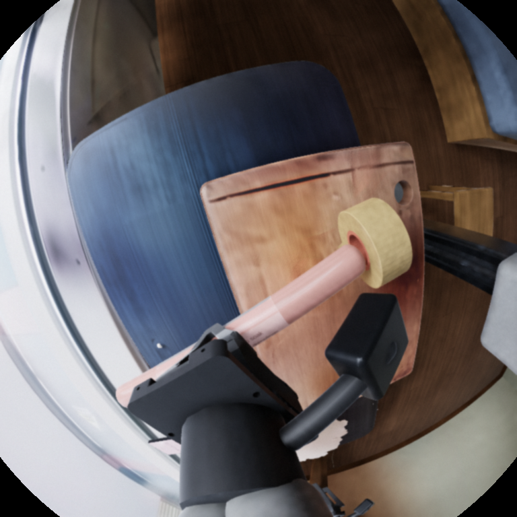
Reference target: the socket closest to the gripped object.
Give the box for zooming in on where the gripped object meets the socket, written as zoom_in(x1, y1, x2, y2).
zoom_in(230, 200, 400, 370)
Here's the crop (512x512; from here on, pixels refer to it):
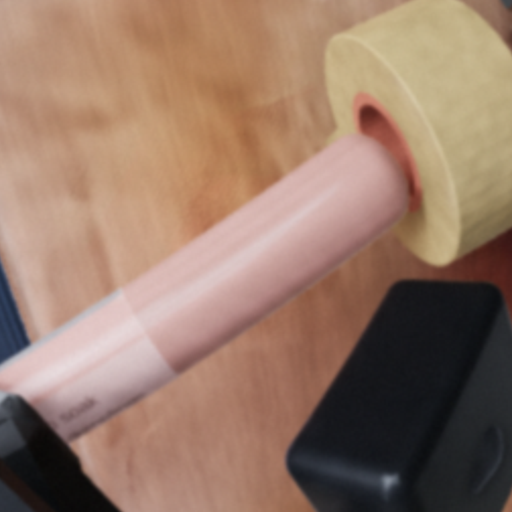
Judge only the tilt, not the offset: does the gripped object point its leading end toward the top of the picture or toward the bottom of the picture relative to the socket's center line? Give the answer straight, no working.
up
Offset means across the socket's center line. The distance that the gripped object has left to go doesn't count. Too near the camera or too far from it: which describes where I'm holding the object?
Too near the camera.
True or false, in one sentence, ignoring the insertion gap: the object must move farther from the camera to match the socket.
True, it must move farther from the camera.
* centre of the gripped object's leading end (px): (391, 163)
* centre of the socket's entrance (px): (385, 152)
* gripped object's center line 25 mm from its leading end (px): (322, 214)
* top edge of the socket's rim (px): (362, 105)
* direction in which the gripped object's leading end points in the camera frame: [0.82, -0.56, -0.06]
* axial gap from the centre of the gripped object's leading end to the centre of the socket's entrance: 2.2 mm
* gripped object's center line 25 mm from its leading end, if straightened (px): (315, 201)
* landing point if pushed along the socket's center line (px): (398, 159)
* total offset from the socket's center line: 7.6 mm
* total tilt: 9 deg
